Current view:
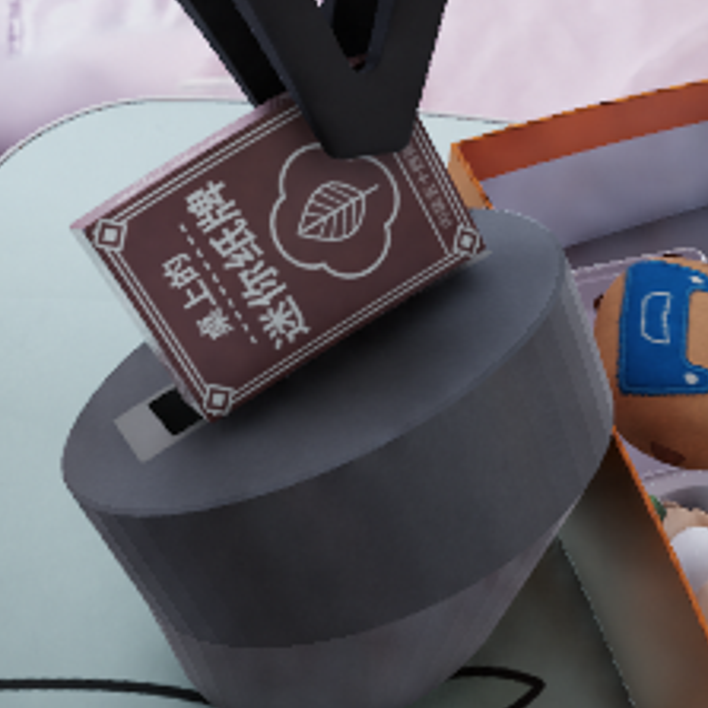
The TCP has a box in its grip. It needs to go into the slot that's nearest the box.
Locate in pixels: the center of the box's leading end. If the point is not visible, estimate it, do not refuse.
(335, 324)
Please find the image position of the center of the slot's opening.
(297, 335)
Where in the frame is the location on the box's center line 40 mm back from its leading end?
(224, 139)
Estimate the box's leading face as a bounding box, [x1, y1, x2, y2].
[186, 240, 488, 425]
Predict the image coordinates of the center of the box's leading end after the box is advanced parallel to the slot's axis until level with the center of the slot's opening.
(341, 337)
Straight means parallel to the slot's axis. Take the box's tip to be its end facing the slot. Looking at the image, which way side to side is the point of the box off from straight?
Right
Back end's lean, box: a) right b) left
b
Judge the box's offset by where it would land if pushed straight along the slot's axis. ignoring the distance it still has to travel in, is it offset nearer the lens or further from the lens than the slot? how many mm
nearer the lens, 11 mm
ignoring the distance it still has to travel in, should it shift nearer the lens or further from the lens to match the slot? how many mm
further from the lens, 11 mm
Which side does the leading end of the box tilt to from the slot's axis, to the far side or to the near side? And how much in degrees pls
near side, 4°
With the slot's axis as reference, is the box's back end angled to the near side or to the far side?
far side
